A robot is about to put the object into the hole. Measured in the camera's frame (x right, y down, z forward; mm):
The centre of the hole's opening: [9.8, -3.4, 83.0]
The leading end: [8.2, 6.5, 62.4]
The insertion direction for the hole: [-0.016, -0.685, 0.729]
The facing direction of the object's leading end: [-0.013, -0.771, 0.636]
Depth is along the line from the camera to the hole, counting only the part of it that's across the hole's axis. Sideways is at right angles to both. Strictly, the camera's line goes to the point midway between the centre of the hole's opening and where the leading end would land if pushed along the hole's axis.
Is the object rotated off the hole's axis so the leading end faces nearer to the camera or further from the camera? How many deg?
Nearer, 7°

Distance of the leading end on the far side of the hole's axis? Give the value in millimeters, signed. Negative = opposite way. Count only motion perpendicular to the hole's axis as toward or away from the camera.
-7.1

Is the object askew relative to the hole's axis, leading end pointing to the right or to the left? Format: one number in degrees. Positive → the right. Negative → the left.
1

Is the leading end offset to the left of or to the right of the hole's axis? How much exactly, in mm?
Left, 0.6 mm
